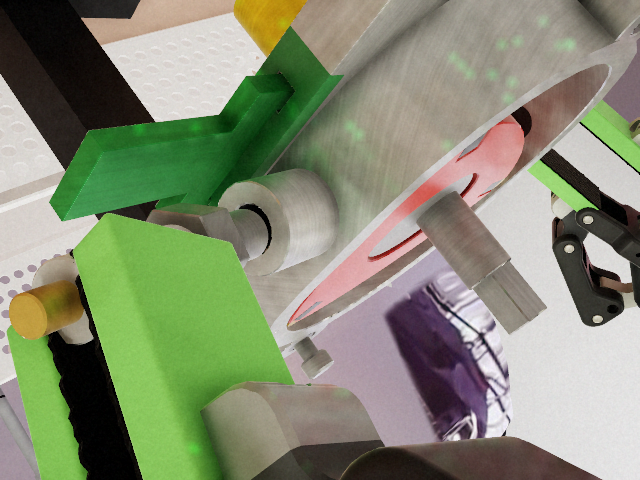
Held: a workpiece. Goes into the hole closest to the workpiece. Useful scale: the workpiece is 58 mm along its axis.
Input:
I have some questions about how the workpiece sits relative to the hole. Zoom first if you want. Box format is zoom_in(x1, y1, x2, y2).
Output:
zoom_in(190, 140, 340, 290)
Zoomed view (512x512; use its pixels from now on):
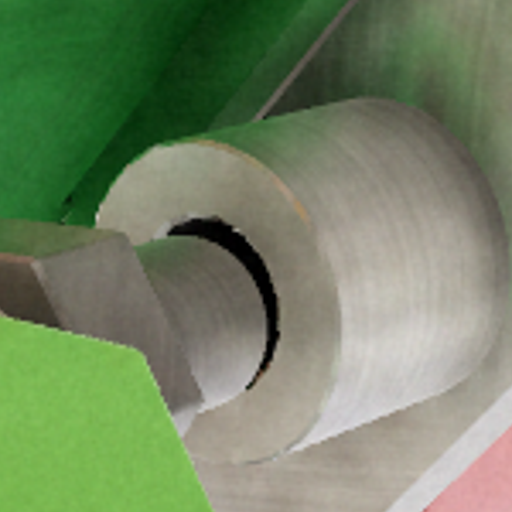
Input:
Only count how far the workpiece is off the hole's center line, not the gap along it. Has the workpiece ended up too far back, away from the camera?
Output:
No
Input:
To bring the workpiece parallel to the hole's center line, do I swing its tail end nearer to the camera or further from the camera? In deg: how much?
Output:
Further, 15 deg
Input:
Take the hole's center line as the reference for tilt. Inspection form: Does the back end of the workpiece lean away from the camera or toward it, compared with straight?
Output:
The back end leans 15° toward the camera.
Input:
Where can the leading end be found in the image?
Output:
[191, 320]
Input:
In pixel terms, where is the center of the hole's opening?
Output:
[208, 304]
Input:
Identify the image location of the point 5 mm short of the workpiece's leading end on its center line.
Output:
[149, 336]
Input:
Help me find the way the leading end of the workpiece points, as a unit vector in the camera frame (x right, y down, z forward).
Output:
[0.37, -0.18, 0.91]
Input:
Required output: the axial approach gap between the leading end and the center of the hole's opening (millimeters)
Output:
5.4 mm
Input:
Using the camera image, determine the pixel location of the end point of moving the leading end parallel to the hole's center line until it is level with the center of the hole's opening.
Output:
[253, 302]
